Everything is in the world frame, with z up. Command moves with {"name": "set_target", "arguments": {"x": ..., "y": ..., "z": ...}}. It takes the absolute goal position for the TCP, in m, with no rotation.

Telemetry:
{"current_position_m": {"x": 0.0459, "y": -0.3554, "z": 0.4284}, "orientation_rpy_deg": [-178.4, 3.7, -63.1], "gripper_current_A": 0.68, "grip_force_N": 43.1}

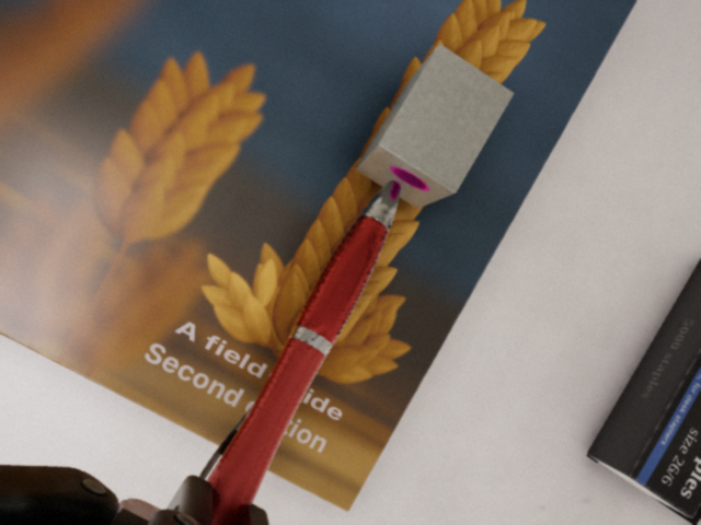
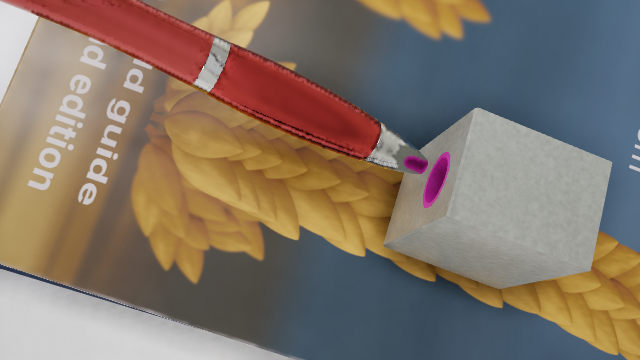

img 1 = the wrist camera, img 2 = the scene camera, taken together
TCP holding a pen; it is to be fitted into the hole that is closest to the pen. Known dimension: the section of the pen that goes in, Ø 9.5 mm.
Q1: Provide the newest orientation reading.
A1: [-178.4, 3.7, -63.1]
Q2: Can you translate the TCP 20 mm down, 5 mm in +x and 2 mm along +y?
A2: {"name": "set_target", "arguments": {"x": 0.0509, "y": -0.3534, "z": 0.4084}}
